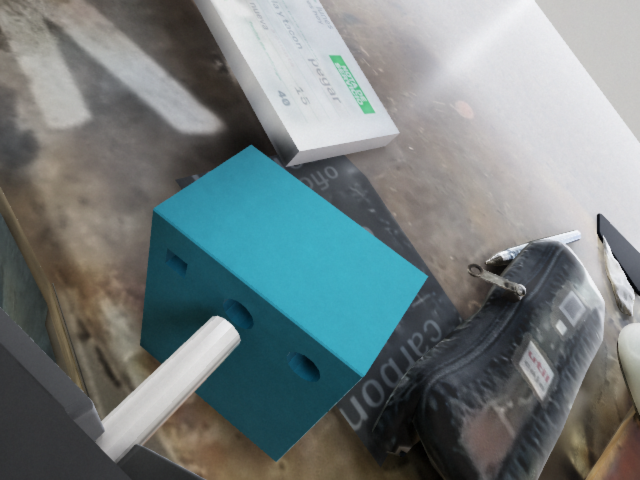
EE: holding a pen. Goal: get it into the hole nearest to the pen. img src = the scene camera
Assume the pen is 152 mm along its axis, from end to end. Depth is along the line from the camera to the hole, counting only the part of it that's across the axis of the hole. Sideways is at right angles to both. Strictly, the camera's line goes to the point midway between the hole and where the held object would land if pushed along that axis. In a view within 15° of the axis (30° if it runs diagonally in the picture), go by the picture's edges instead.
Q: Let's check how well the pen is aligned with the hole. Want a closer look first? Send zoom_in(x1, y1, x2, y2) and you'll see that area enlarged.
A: zoom_in(100, 250, 300, 450)
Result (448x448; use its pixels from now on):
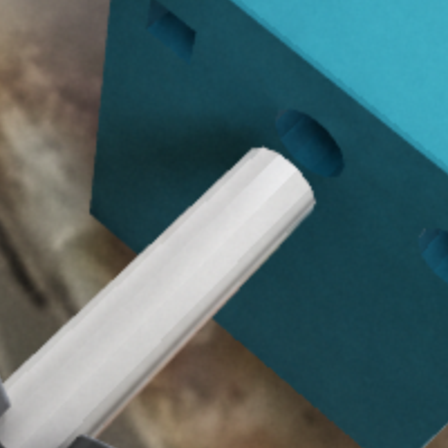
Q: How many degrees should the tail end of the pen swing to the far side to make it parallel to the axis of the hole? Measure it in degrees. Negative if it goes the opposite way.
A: -1.0
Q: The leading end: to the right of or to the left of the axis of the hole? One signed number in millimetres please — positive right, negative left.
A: 0.8
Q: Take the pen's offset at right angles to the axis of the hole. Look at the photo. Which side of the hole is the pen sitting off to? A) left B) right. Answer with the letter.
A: B
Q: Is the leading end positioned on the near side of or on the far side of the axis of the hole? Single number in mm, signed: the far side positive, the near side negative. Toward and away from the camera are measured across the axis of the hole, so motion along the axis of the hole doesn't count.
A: -3.0
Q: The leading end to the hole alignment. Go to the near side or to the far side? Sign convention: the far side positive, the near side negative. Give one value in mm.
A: 3.0
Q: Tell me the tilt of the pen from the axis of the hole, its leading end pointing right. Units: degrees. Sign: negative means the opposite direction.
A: 0.4
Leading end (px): (281, 180)
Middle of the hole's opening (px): (309, 143)
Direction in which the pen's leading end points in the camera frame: [0.54, -0.54, 0.65]
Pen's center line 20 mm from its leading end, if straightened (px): (156, 306)
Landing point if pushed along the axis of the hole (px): (322, 139)
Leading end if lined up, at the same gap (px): (268, 184)
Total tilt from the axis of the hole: 1.1 degrees
